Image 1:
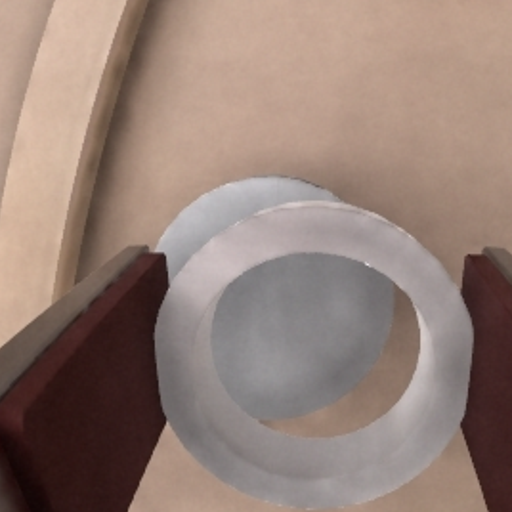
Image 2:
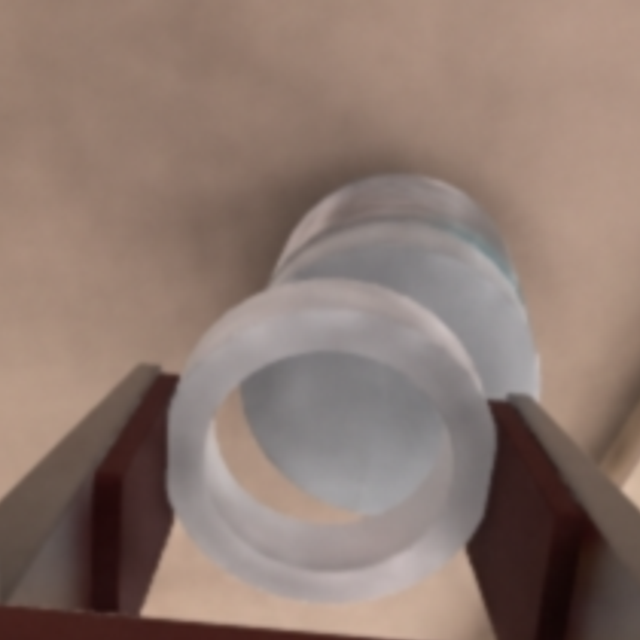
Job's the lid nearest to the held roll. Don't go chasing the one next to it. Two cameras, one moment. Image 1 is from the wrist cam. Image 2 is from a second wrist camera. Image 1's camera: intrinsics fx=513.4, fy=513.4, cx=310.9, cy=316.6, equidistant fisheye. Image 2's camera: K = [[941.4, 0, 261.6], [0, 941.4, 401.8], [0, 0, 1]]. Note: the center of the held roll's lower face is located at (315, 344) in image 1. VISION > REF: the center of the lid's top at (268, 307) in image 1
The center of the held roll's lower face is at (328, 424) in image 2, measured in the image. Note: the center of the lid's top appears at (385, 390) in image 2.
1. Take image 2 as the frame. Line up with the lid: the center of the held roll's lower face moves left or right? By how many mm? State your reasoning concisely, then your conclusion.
Leading end at (328, 424), lid at (385, 390)
Gap along the axis ≈ 17.6 mm
Pushed straight on, it lands at (337, 377)
Its miss has a component of 49.3 px left
Scale that way ≈ 6.17 px/mm
Offset = 49.3 / 6.17 = 8.0 mm
=> 8.0 mm right
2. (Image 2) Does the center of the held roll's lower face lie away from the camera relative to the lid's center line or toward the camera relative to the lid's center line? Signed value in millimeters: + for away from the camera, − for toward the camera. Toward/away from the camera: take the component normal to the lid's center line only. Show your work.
Image 2: leading end at (328, 424), lid at (385, 390)
Image 1: leading end at (315, 344), lid at (268, 307)
Let g be the gap along the axis, d the offset away from image 2's camera, and s the offset to the right in image 2
s ≈ -8.0 mm
In image 2 it looks 5.6 mm out along the axis: 0.41 g + 0.91 d + 0.06 s = 5.6
In image 1 it looks 4.8 mm out along the axis: 0.26 g - 0.96 d + 0.12 s = 4.8
Solving: g = 17.6 mm, d = -1.2 mm
=> -1.2
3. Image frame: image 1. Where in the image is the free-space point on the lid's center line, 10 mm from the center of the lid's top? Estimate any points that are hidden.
(266, 322)
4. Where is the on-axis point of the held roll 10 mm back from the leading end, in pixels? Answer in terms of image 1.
(313, 368)
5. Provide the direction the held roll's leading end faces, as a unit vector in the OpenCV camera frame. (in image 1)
[0.03, -0.28, 0.96]
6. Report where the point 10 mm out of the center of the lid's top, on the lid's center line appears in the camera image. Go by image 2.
(383, 417)
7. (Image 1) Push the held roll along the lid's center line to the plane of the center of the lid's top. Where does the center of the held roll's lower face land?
(310, 314)
